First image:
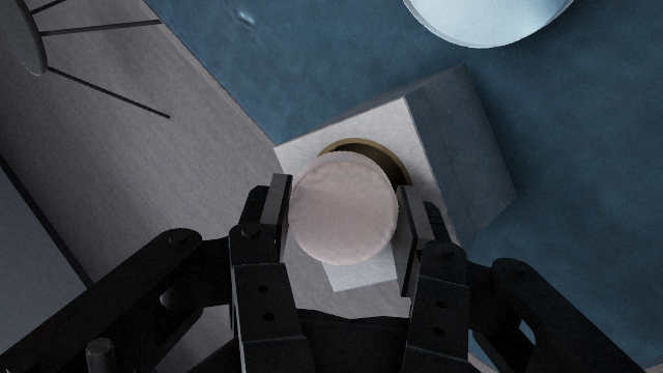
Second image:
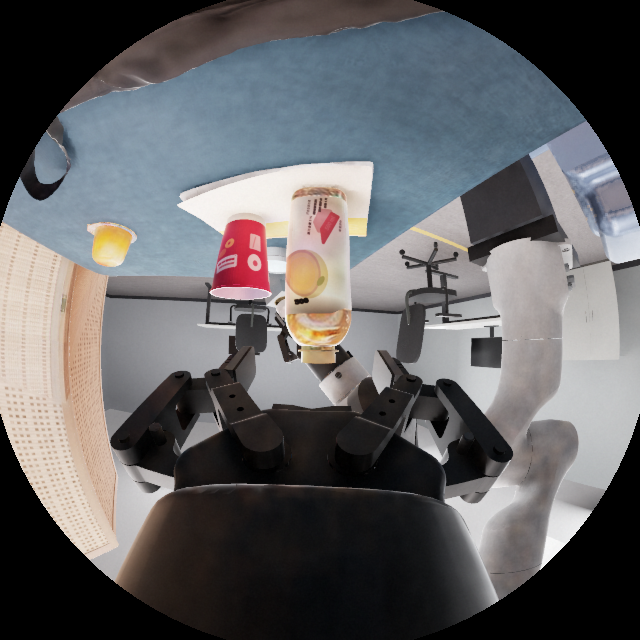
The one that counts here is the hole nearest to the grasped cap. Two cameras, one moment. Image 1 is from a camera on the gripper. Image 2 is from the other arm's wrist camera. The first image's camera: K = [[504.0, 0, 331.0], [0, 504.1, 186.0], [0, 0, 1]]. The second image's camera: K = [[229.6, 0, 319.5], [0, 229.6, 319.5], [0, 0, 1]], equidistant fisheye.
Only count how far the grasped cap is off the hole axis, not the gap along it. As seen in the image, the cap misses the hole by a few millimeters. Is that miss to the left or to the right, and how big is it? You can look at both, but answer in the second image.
To the left, 3.0 mm
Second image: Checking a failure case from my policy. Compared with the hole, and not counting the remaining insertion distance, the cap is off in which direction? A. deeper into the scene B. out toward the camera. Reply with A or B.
A
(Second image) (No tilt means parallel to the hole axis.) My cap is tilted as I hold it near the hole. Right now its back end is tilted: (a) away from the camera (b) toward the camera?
b
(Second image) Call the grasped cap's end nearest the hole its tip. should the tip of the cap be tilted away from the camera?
no
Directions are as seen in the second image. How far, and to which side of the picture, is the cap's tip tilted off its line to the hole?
20° to the left
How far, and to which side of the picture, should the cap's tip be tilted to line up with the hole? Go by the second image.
20° to the right
